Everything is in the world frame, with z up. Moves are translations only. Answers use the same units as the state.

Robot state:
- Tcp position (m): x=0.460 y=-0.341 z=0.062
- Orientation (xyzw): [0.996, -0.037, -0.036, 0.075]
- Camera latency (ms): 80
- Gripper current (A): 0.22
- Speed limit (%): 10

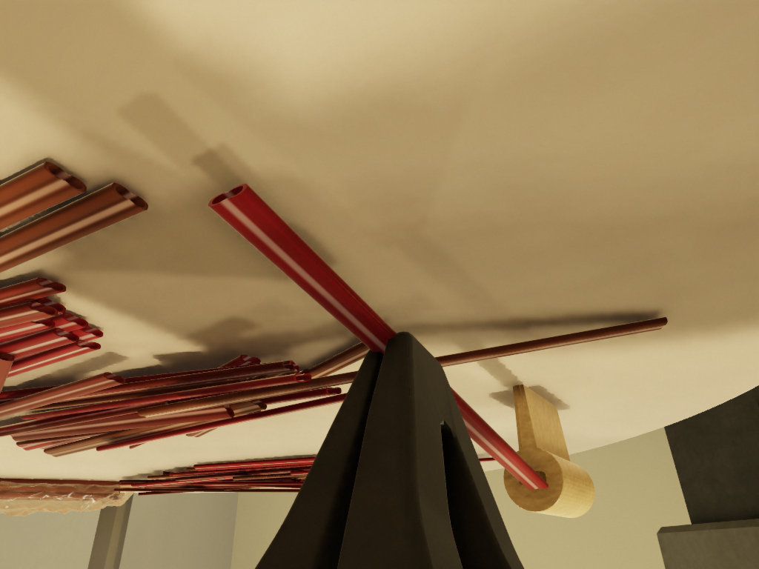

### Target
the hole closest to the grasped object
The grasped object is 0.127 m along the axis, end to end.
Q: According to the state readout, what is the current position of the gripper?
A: x=0.460 y=-0.341 z=0.062
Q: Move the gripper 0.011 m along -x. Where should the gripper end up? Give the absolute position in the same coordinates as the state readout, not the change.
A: x=0.449 y=-0.341 z=0.062
